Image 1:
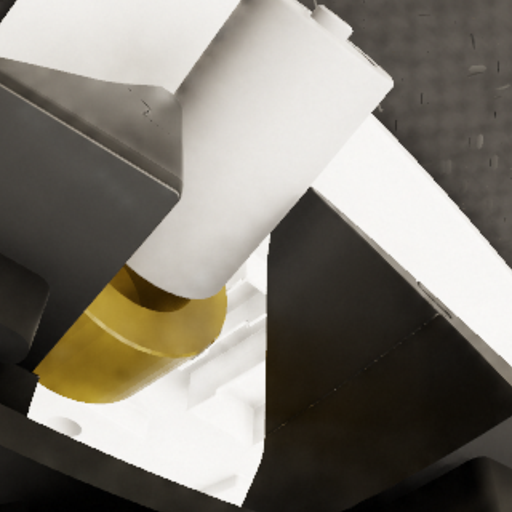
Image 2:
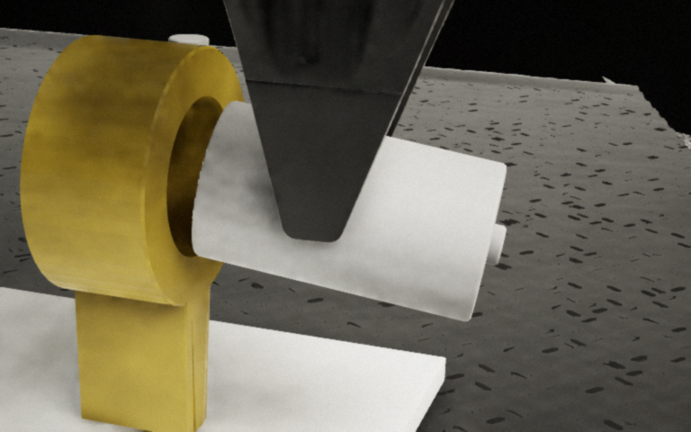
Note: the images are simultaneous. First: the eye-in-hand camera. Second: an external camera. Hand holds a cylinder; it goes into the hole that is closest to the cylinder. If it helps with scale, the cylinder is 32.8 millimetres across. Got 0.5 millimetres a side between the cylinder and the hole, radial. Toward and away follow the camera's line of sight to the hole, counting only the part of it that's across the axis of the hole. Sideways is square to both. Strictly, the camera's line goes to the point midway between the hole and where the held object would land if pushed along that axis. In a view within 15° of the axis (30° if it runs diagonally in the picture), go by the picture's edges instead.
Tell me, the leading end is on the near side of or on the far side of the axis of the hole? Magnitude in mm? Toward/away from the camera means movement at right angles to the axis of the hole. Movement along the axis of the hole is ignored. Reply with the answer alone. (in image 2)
near side, 2.9 mm

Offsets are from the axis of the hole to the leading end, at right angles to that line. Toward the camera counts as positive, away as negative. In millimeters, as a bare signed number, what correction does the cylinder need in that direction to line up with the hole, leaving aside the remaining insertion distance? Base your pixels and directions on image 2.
-2.9

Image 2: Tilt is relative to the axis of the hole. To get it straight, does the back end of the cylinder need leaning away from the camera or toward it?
Toward the camera

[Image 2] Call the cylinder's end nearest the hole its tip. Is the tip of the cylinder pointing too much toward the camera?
Yes

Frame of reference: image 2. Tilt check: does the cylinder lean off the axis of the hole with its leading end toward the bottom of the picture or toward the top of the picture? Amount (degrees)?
up, 6°

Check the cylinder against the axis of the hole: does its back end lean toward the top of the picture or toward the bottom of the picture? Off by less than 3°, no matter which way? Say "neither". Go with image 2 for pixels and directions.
down

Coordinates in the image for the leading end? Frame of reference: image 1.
(159, 245)

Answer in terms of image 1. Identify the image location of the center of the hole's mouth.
(140, 244)

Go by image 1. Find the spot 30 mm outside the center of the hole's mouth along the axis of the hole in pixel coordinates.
(233, 163)

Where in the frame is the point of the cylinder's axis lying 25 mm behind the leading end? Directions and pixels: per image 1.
(226, 159)

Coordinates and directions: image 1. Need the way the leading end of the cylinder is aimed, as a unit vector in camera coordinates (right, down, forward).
[-0.55, 0.72, 0.42]

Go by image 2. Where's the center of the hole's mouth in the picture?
(200, 177)

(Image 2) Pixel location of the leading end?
(213, 177)

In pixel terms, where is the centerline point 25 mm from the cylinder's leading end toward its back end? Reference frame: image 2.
(329, 205)

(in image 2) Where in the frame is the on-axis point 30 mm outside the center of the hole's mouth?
(336, 194)

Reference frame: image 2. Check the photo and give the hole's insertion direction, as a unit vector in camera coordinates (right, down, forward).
[-0.95, -0.12, 0.27]

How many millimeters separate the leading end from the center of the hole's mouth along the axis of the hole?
4.0 mm

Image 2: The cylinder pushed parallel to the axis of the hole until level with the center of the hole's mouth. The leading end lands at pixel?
(195, 175)

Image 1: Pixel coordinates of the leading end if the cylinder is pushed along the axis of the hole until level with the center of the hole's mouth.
(148, 254)
